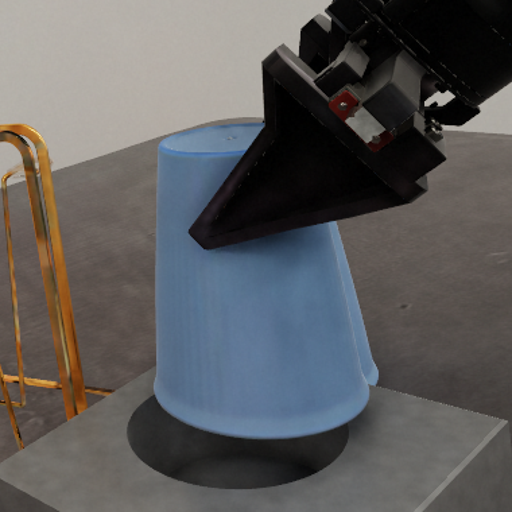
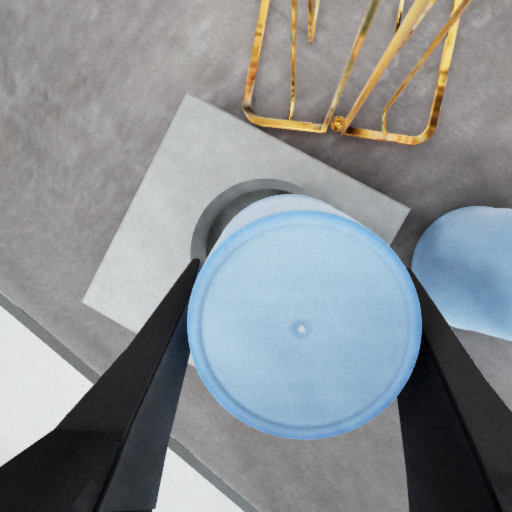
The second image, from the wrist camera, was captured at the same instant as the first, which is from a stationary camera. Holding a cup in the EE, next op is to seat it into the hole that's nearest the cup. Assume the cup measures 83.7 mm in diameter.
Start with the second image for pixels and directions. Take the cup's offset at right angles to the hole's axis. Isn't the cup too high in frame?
No
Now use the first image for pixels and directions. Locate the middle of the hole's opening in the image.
(232, 425)
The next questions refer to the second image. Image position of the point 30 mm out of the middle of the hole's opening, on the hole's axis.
(260, 256)
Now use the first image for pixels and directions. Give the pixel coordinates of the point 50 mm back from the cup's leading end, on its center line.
(244, 273)
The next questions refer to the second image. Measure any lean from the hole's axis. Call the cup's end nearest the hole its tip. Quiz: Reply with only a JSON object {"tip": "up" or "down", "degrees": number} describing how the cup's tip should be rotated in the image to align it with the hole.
{"tip": "down", "degrees": 2}
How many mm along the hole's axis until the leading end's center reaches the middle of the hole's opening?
10 mm
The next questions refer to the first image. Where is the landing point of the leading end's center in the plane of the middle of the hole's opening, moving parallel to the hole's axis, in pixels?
(260, 409)
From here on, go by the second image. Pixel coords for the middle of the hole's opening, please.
(264, 254)
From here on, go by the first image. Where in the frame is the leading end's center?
(257, 387)
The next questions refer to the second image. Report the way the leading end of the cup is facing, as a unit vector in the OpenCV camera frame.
[0.06, -0.08, 1.00]
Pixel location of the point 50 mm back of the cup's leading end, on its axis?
(292, 288)
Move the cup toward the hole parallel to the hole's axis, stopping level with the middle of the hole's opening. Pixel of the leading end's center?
(288, 271)
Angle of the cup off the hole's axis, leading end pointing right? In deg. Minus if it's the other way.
-2
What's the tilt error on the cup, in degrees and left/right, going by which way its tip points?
2° left
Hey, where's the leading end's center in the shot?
(288, 272)
